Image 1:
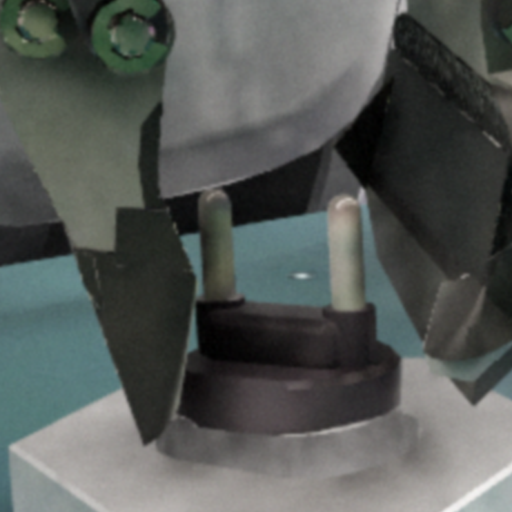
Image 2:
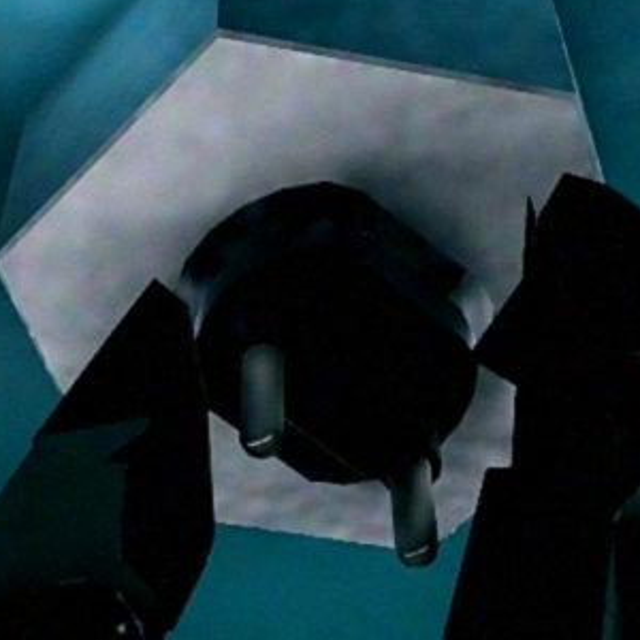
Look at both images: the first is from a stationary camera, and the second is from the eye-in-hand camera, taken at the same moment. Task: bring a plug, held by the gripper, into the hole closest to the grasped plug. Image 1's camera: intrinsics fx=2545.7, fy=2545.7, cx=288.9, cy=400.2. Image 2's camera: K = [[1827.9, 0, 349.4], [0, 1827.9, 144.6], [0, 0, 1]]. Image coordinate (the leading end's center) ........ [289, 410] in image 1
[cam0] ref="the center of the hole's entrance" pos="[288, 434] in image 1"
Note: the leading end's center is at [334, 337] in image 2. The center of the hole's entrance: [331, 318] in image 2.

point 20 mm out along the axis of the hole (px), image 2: [335, 443]
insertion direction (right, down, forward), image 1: [0.04, 0.95, 0.32]
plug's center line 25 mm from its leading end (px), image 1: [278, 215]
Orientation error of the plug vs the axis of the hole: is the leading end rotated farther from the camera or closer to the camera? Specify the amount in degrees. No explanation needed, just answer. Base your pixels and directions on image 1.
closer, 4°
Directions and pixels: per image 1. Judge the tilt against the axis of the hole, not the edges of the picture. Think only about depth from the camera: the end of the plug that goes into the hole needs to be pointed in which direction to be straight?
Away from the camera
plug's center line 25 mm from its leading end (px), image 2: [340, 485]
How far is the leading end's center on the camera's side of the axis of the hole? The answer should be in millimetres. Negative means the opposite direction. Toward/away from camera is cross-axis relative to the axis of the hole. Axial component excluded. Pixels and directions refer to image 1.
0.0
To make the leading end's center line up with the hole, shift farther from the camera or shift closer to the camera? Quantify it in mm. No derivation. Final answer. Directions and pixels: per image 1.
0.0 mm
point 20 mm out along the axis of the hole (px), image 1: [282, 283]
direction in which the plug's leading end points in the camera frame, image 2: [-0.03, -0.45, 0.89]
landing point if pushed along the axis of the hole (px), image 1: [290, 434]
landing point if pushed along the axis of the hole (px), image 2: [333, 318]
